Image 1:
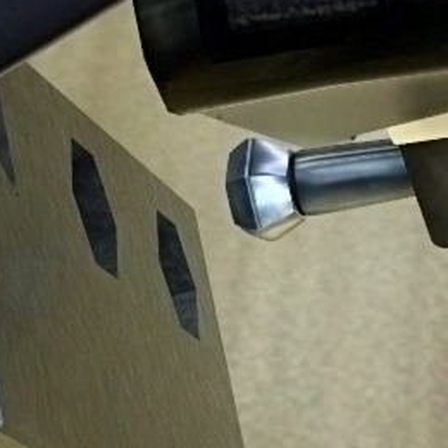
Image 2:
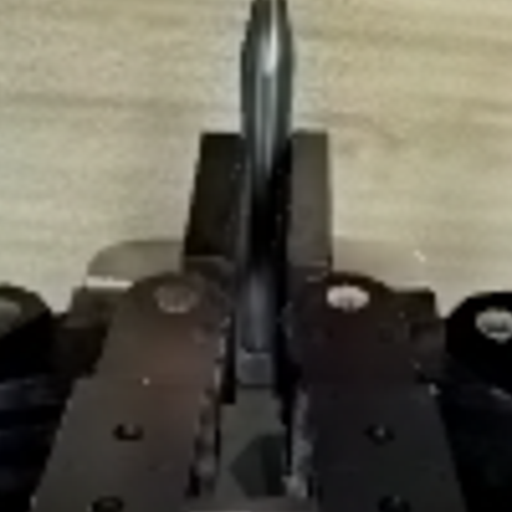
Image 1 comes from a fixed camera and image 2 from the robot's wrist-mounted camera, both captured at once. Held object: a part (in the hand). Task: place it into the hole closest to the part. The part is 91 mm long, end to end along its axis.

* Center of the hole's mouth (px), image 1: [94, 208]
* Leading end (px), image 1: [235, 194]
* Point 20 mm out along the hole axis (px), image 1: [264, 161]
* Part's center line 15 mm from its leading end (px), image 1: [363, 173]
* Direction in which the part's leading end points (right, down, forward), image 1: [-0.95, 0.15, 0.27]
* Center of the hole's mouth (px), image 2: [278, 464]
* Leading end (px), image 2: [258, 375]
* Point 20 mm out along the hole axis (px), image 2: [264, 373]
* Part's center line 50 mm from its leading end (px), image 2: [266, 106]
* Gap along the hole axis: 15.0 mm
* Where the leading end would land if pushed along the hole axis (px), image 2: [269, 441]
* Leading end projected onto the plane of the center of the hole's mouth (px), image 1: [110, 228]
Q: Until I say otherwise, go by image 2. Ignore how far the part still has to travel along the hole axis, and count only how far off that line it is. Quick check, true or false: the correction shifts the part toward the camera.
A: True
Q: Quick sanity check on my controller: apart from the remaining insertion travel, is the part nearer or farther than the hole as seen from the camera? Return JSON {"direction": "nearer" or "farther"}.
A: {"direction": "farther"}
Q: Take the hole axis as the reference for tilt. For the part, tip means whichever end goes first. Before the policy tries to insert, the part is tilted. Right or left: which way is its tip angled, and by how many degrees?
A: Left, 8 degrees
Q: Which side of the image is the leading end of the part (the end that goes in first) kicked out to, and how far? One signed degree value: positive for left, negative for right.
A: 8°
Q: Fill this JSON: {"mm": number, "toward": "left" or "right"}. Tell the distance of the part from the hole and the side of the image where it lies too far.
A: {"mm": 0.9, "toward": "left"}
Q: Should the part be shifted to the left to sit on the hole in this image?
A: No
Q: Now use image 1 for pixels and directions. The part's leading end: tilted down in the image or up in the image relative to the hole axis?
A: Up
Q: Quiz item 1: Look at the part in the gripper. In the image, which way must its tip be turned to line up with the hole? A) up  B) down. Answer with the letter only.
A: B
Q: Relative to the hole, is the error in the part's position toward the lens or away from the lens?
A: Away from the lens
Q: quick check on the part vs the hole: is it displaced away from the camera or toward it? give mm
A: away from the camera, 5.0 mm
